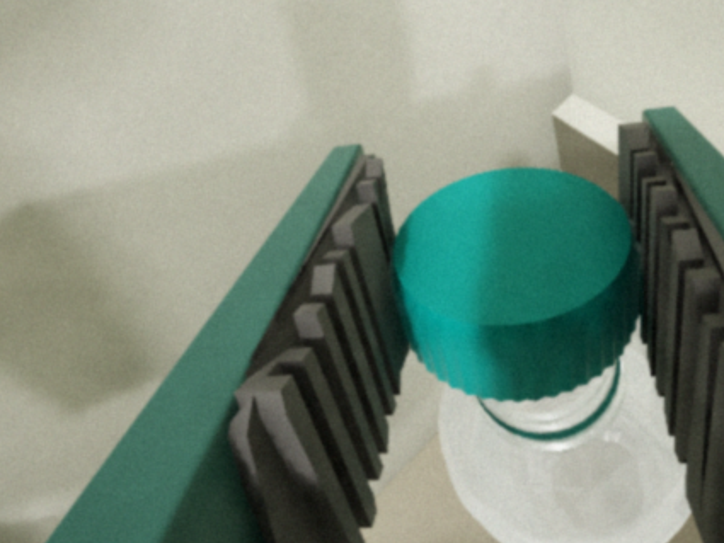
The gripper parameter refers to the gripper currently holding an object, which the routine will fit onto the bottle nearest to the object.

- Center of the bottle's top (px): (534, 342)
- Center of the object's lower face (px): (517, 299)
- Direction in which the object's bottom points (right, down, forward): [0.16, 0.78, 0.61]
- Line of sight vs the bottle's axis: 18.8 degrees
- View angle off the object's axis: 42.9 degrees
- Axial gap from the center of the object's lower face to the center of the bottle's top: 28 mm
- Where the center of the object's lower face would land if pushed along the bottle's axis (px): (542, 356)
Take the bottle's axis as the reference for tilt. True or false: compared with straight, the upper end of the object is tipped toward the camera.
False
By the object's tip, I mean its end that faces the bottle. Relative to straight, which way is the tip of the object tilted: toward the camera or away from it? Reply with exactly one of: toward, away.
toward
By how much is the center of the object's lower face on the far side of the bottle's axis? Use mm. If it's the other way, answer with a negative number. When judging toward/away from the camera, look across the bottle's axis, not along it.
-3
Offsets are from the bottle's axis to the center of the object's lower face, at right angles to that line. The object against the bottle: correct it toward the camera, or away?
away
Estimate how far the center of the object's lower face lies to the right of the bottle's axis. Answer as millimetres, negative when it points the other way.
0
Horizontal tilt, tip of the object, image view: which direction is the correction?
Right
